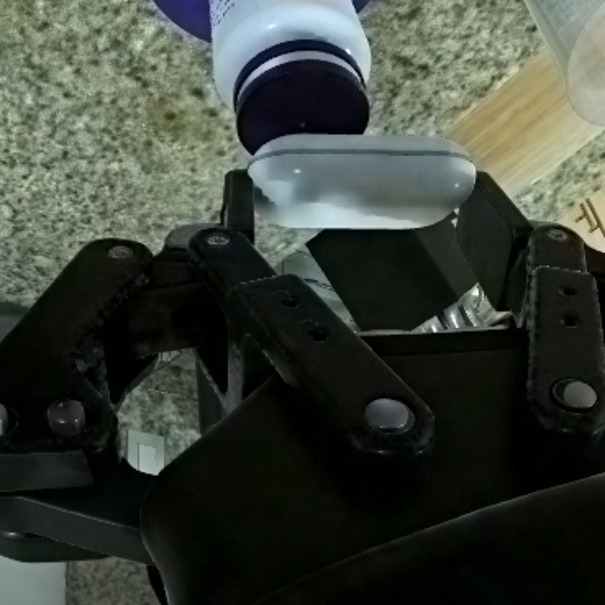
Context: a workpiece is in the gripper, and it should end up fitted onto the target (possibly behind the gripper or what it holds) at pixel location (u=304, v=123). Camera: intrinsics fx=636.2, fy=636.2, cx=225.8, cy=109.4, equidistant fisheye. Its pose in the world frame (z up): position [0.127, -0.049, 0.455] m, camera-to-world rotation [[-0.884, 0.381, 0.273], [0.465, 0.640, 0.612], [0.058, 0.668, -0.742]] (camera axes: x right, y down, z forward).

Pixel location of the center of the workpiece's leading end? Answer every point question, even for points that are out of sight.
(357, 152)
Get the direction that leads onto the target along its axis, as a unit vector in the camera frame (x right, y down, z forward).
[-0.06, -0.67, 0.74]
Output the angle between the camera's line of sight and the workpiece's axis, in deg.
72
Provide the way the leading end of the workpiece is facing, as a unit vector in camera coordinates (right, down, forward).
[0.04, -0.93, 0.37]
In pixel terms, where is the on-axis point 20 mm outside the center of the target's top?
(315, 175)
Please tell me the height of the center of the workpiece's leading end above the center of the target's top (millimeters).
13
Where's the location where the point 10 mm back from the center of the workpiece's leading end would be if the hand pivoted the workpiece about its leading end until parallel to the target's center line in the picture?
(365, 179)
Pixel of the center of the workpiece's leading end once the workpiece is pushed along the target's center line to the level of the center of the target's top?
(348, 119)
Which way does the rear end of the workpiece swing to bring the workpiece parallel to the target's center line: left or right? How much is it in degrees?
12° right
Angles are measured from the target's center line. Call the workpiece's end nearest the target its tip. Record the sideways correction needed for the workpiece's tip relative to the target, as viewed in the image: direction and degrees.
Left, 12°
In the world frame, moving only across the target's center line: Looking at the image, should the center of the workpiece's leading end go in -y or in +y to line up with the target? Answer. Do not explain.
-y
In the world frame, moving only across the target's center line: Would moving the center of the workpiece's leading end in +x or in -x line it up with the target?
+x
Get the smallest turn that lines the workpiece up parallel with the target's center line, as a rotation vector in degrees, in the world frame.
[21, -17, 0]
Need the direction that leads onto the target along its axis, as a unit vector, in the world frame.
[0.00, 0.00, -1.00]
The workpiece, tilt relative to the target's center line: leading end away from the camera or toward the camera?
Toward
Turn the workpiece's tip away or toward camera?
away
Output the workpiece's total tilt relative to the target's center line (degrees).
27
